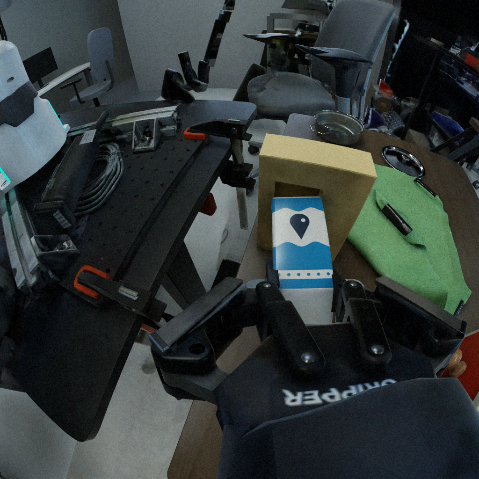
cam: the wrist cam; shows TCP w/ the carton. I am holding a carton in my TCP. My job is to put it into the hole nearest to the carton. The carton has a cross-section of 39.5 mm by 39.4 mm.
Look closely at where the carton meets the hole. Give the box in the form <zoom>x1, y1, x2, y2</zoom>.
<zoom>180, 140, 410, 370</zoom>
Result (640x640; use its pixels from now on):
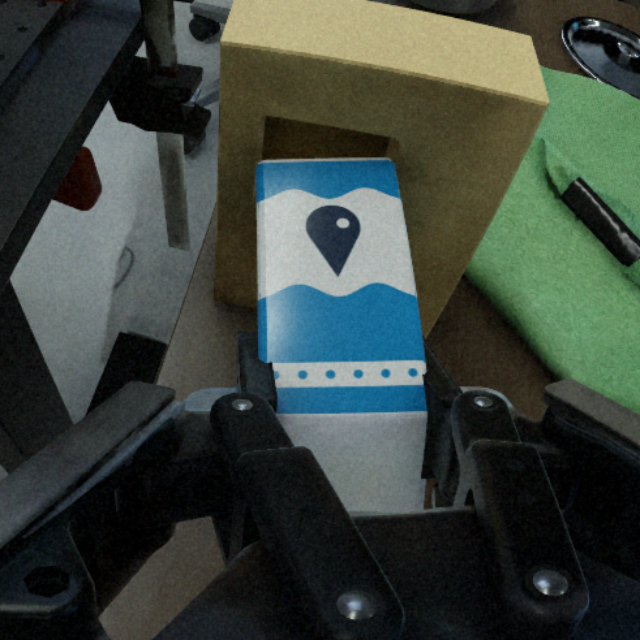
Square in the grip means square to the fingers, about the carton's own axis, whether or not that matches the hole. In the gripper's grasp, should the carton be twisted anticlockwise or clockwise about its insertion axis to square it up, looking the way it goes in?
Clockwise
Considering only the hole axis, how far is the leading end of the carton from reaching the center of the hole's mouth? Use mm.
3.6 mm
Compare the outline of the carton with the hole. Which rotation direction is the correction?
Clockwise
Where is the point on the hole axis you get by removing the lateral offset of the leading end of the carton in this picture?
(320, 184)
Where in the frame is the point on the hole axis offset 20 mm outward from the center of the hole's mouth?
(315, 226)
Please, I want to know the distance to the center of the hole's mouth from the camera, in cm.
19.6 cm
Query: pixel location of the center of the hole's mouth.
(321, 175)
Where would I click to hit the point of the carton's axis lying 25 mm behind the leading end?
(328, 267)
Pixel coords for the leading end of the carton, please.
(323, 199)
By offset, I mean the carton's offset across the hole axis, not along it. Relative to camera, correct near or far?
Near
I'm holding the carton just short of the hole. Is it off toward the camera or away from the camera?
It's off away from the camera.
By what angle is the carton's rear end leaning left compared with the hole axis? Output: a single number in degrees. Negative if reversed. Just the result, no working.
-10
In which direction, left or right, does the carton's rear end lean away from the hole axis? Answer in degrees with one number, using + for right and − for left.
+10
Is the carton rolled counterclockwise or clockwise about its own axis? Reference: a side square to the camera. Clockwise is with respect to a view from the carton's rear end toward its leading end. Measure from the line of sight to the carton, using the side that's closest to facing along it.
Clockwise
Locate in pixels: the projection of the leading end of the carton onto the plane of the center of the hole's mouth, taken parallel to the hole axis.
(324, 190)
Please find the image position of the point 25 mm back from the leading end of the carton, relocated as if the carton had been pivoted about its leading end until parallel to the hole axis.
(314, 265)
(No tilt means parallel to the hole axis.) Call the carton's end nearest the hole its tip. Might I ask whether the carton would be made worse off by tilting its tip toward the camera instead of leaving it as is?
Yes
